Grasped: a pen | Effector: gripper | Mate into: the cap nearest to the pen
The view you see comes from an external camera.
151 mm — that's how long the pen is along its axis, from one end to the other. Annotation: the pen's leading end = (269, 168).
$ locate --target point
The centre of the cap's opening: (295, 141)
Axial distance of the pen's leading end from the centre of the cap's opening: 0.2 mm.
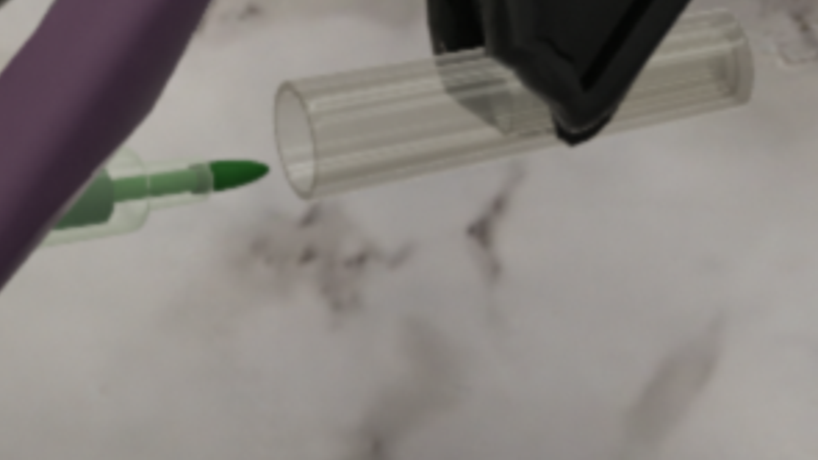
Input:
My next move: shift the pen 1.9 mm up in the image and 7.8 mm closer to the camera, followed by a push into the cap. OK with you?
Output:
Not yet. Swing the pen's tail end 3 deg down in the image and 8 deg farther from the camera, pivoting on its leading end. Then make that move, and push it straight in.
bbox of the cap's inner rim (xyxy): [277, 91, 314, 190]
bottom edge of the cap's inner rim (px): (305, 191)
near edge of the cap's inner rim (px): (311, 138)
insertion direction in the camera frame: [0.91, -0.17, 0.38]
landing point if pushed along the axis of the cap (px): (271, 168)
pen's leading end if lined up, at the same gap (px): (293, 141)
